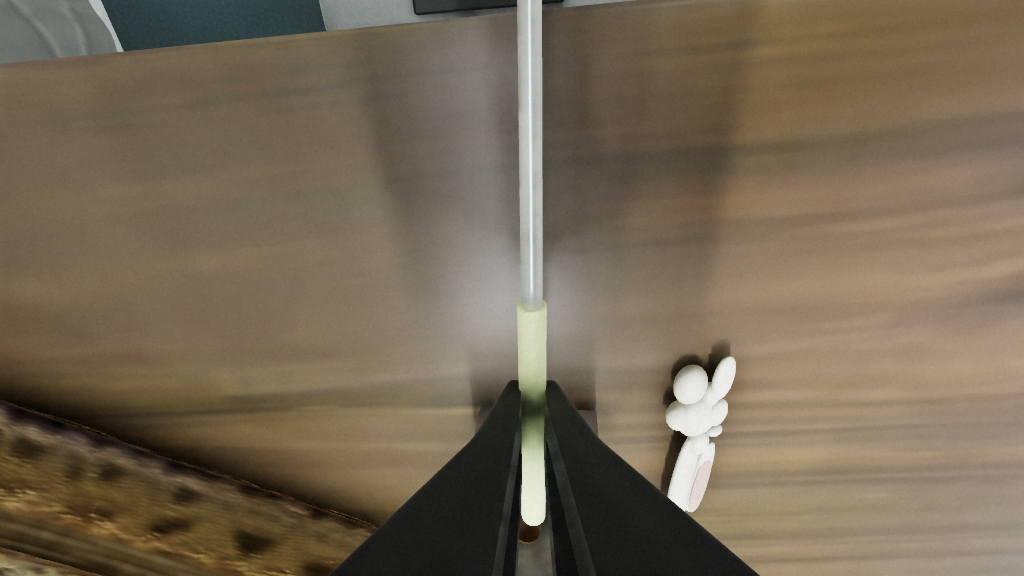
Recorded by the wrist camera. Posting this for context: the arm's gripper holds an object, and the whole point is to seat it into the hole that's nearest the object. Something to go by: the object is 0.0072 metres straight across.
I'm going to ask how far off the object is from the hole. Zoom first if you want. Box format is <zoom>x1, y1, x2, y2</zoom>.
<zoom>460, 420, 610, 570</zoom>
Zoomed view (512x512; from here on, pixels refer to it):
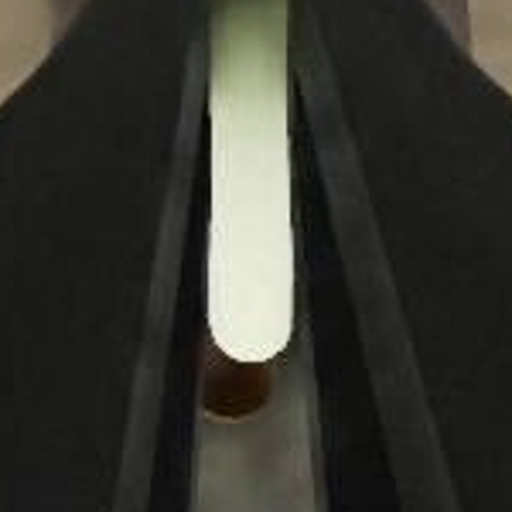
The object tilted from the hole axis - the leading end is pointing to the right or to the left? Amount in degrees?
0 degrees
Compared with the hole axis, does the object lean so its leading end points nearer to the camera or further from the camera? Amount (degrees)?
further, 4 degrees
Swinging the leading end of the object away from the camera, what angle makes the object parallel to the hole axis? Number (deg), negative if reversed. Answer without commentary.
-4
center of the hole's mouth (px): (231, 375)
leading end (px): (250, 334)
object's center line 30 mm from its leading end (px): (249, 121)
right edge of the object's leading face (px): (288, 334)
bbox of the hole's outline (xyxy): [188, 335, 274, 418]
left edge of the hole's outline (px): (187, 375)
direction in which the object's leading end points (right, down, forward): [0.03, 0.84, 0.54]
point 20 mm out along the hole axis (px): (228, 232)
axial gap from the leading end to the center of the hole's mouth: 6.4 mm
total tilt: 4 degrees
